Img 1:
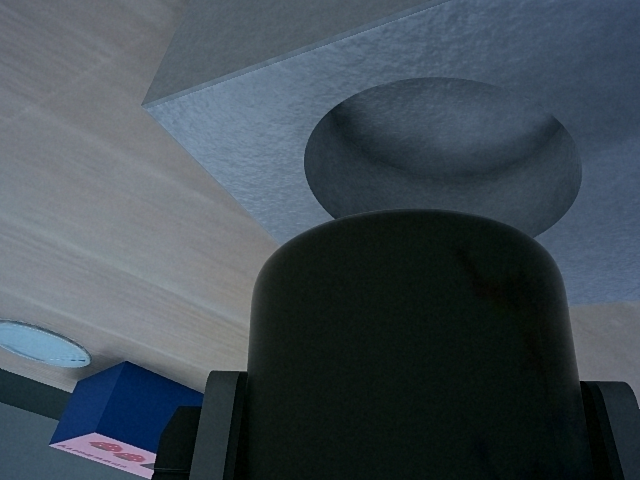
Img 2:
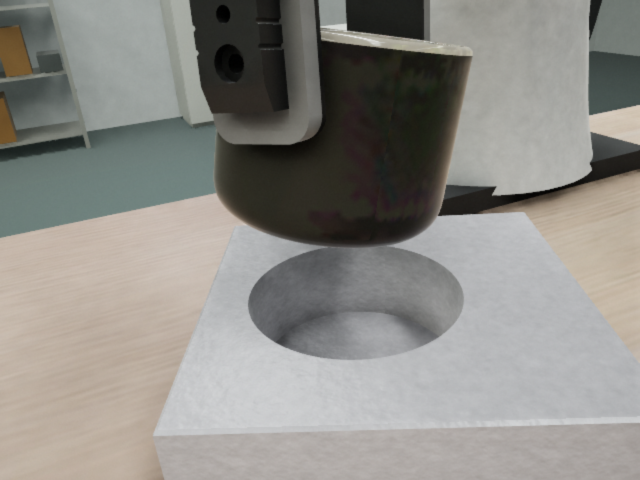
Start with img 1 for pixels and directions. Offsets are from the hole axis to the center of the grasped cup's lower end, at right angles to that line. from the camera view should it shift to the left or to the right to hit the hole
to the right
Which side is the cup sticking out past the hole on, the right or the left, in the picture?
left
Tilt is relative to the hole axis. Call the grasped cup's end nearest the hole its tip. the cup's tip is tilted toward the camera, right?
yes
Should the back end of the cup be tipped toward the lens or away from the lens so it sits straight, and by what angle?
Toward the lens, 7°
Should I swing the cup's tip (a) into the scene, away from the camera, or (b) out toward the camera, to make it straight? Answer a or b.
a
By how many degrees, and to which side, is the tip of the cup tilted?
8° to the left
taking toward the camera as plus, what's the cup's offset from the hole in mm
+5 mm
